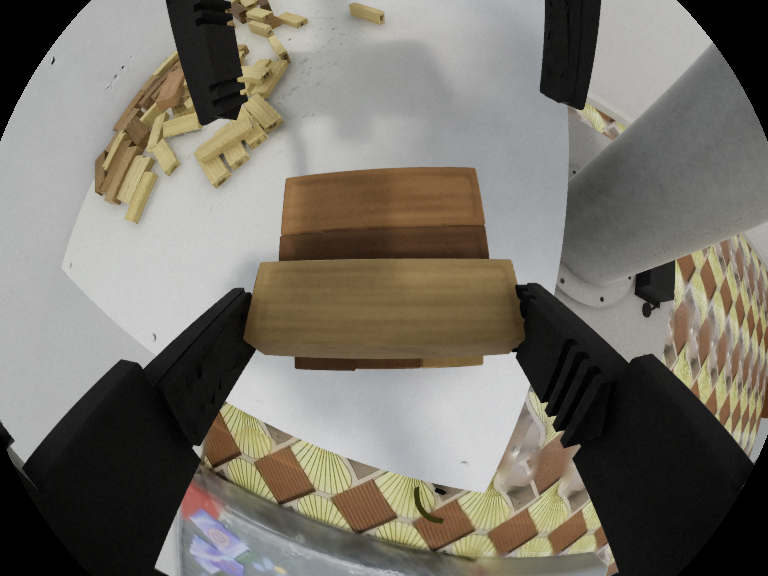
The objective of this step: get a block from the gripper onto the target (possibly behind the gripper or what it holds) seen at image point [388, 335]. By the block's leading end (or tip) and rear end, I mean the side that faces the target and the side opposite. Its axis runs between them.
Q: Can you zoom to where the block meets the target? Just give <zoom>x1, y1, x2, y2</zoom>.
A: <zoom>170, 150, 540, 520</zoom>
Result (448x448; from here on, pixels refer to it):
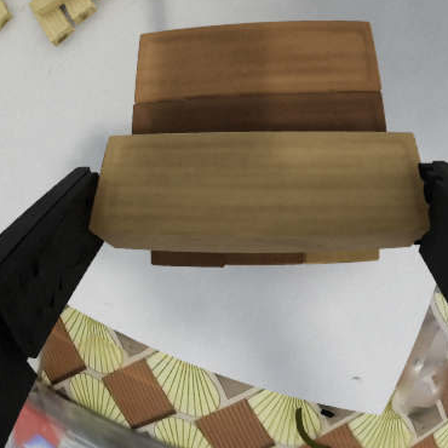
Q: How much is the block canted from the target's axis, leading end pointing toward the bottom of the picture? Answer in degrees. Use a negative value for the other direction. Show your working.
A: Leading end at (261, 205)
10 mm back along its center line: (260, 185)
If it were straight, that would be at (259, 203)
The difference has a component of 17.5 px toward the top of the picture
At about 5.16 px/mm, that's 17.5 / 5.16 = 3.4 mm
Its rear end leans asin(3.4 / 10) = 20° that way, so its leading end points toward the bottom of the picture
Answer: +20
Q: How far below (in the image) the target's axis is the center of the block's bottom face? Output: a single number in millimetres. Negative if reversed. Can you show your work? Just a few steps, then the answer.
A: Leading end at (261, 205), target at (263, 224)
Gap along the axis ≈ 19.0 mm
Pushed straight on, it lands at (263, 208)
Its miss has a component of 16.4 px toward the top of the picture
Scale that way ≈ 3.62 px/mm
Offset = 16.4 / 3.62 = 4.5 mm
Answer: -4.5
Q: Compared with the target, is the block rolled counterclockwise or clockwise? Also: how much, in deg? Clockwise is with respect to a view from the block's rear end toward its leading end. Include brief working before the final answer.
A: Across its leading end, its midline runs from (120, 203) to (404, 202)
Matched to the target, that would run from (119, 206) to (403, 199)
So it's rolled about 1° clockwise
Answer: Clockwise, 1°
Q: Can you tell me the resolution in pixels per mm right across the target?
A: 3.6
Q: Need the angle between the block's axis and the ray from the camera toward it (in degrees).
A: 22°
